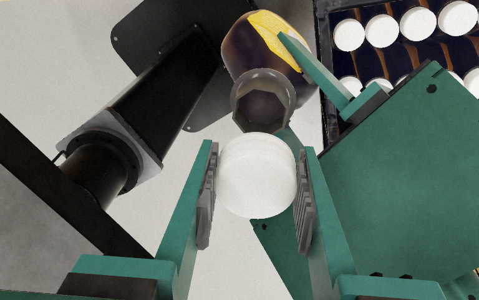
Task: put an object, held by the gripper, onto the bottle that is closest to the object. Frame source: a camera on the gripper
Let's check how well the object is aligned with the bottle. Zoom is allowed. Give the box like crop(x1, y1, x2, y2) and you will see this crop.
crop(140, 30, 330, 220)
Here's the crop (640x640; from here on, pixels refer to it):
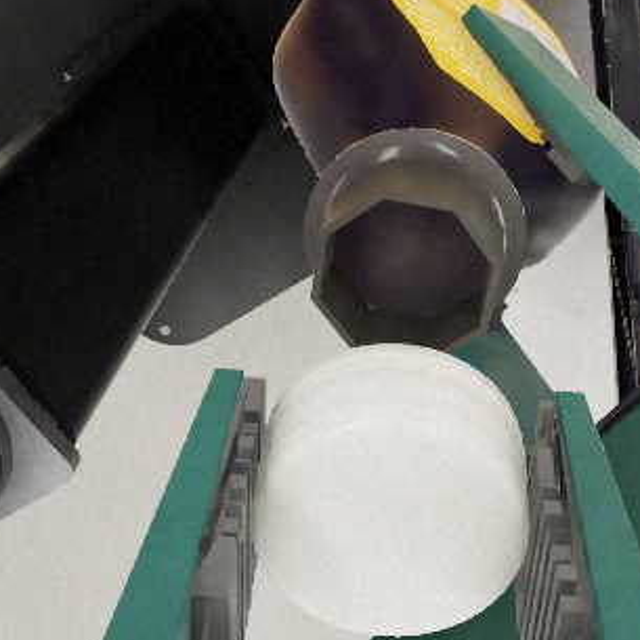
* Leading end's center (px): x=392, y=453
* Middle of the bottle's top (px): x=403, y=282
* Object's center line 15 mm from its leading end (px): x=389, y=519
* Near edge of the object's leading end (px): x=413, y=342
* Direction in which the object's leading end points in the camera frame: [0.07, -0.54, 0.84]
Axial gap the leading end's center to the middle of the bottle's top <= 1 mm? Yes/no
No
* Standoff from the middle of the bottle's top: 3.11 cm
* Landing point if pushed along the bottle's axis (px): x=410, y=348
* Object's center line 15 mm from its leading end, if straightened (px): x=382, y=517
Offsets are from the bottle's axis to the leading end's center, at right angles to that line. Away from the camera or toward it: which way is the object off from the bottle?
away
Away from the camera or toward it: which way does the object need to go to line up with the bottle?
toward
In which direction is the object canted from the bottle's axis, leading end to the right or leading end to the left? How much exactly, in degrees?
Left, 4 degrees
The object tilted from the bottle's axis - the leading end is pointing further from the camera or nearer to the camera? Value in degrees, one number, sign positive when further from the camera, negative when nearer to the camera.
0
